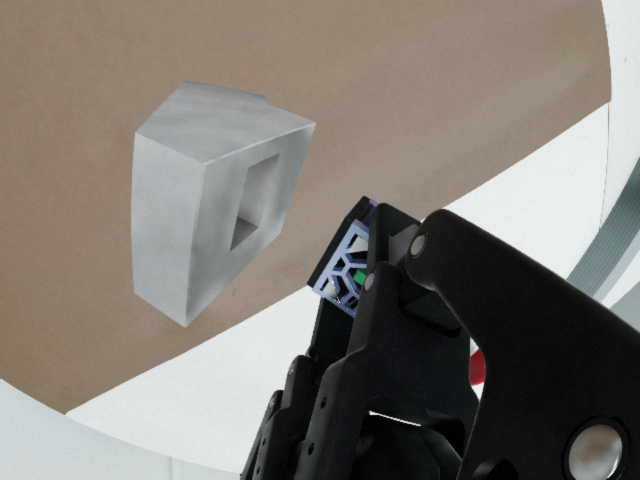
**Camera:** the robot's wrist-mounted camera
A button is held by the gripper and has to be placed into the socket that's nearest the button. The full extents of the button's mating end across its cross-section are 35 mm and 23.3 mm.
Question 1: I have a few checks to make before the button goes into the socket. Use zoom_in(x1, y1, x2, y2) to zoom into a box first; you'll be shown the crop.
zoom_in(180, 60, 420, 300)
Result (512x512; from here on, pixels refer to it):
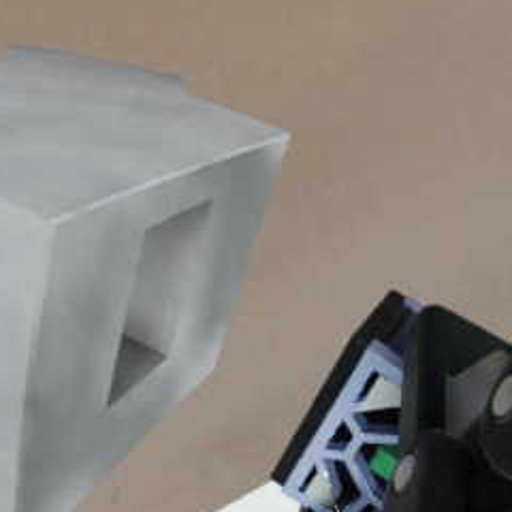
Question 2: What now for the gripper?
Tilt the button's back end 7° up in the image, pivoting on its leading end. Twist it 4° clockwise, as seen from its back end. Move the button 4.0 mm toward the camera. Then guide it straight in.
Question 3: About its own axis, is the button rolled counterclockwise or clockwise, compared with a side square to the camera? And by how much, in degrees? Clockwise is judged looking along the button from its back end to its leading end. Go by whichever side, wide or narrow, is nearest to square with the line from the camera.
counterclockwise, 35°
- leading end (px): (329, 383)
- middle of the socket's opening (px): (158, 302)
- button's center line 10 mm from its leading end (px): (376, 414)
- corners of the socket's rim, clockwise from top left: (146, 229), (214, 196), (169, 356), (105, 410)
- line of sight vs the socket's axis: 70°
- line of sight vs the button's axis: 86°
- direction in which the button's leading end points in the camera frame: [-0.83, -0.55, 0.11]
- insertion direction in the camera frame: [-0.89, -0.44, 0.12]
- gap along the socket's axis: 33.8 mm
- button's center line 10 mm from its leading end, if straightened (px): (380, 408)
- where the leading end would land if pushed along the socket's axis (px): (165, 304)
